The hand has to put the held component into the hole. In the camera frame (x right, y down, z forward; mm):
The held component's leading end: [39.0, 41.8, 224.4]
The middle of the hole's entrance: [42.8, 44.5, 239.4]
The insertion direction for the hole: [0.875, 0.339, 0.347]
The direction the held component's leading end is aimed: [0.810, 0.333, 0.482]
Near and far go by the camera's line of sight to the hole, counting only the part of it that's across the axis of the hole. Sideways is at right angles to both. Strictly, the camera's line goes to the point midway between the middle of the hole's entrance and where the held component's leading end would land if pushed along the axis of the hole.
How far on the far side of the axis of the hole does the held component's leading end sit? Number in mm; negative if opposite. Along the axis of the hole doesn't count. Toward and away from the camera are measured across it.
-12.6
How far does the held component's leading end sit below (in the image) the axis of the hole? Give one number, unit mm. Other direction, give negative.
0.5
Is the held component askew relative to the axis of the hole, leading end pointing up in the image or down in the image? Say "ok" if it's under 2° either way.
ok
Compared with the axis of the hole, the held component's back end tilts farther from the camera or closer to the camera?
Closer
